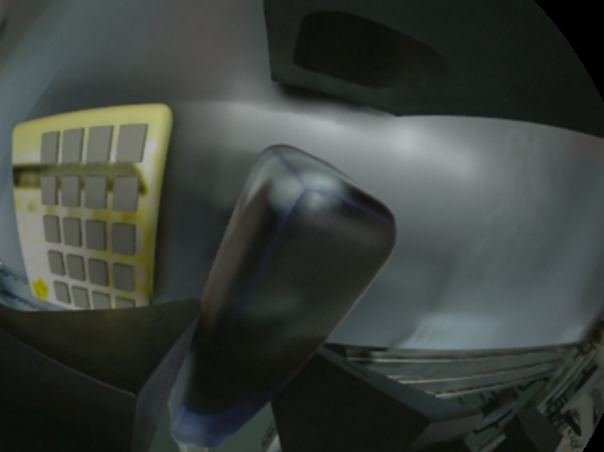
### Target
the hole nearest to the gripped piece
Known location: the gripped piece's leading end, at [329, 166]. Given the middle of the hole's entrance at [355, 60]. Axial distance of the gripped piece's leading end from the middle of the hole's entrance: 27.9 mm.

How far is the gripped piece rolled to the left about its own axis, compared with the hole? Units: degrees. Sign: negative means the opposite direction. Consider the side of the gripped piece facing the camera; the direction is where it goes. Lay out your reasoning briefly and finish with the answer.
Across its leading end, its midline runs from [290, 148] to [363, 184]
Matched to the hole, that would run from [288, 147] to [366, 186]
So it's rolled about 11° to the right
Answer: -11

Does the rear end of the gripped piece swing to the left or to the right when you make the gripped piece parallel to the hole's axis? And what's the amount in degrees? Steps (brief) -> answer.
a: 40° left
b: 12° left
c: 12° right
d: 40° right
Leading end at [329, 166]
50 mm back along its center line: [249, 317]
If it were straight, that would be at [282, 328]
The difference has a component of 34.5 px to the left
At about 3.18 px/mm, that's 34.5 / 3.18 = 10.8 mm
Its rear end leans asin(10.8 / 50) = 12° that way, so its leading end points to the right
Answer: c

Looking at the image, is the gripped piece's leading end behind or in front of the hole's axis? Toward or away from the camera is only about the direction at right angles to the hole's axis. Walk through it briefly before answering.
Leading end at [329, 166], hole at [355, 60]
Gap along the axis ≈ 27.9 mm
Pushed straight in, it lands at [355, 55]
Its miss has a component of 4.6 px toward the viewer
Scale that way ≈ 1.32 px/mm
Offset = 4.6 / 1.32 = 3.5 mm
Answer: In front

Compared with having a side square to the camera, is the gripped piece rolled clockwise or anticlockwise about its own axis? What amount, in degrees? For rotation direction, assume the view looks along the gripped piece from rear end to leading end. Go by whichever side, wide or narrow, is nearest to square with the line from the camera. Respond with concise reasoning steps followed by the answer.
Across its leading end, its midline runs from [290, 148] to [363, 184]
Square to the camera, that would run from [289, 147] to [368, 188]
So it's rolled about 25° clockwise
Answer: 25° clockwise

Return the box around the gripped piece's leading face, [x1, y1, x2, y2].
[275, 137, 406, 216]

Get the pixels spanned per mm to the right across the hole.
4.2

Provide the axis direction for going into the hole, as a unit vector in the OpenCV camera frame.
[0.19, -0.86, -0.47]

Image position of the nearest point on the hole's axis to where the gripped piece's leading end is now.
[331, 166]
